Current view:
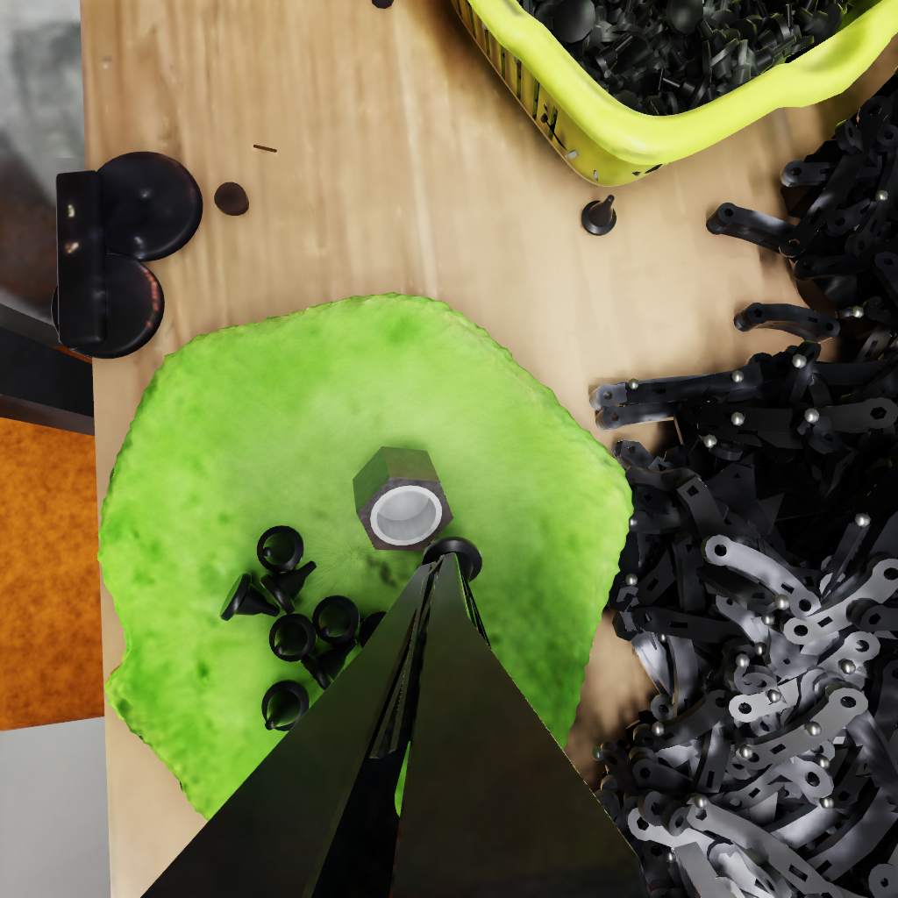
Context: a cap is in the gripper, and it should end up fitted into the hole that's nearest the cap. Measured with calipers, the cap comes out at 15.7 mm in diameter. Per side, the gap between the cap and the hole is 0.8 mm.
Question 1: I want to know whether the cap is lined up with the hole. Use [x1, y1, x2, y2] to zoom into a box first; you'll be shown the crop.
[330, 380, 550, 600]
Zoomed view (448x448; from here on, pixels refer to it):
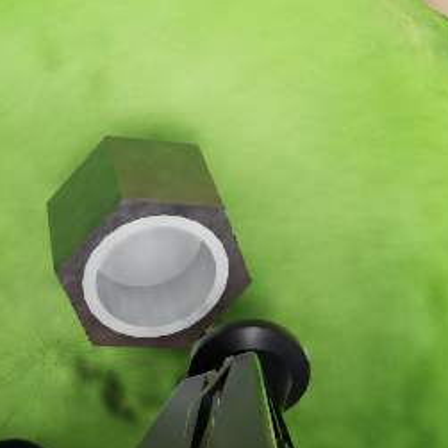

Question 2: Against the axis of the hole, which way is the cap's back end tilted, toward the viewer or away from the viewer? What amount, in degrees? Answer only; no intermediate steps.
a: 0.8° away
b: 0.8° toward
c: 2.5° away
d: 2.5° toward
d

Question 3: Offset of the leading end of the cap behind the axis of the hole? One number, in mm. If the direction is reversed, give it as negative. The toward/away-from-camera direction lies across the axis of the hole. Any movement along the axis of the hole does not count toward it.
4.8

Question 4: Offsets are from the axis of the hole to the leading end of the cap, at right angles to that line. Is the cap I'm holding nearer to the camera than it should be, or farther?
It's farther than it should be.

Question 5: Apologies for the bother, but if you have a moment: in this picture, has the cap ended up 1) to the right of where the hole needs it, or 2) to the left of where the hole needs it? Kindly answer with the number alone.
1

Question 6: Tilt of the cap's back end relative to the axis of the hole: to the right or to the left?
left

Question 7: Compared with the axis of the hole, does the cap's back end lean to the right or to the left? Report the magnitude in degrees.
10.5° left

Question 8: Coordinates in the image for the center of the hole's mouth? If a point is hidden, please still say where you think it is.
(156, 278)

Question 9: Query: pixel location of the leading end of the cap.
(248, 362)

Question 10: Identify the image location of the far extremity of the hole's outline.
(172, 323)

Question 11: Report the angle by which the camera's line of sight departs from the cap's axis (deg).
40.6

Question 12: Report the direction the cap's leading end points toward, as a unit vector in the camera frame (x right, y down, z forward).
[-0.05, -0.47, 0.88]

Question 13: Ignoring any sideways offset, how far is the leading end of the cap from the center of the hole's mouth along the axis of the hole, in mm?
17.2 mm

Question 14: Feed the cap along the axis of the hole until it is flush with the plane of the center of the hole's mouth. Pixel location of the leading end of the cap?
(220, 285)
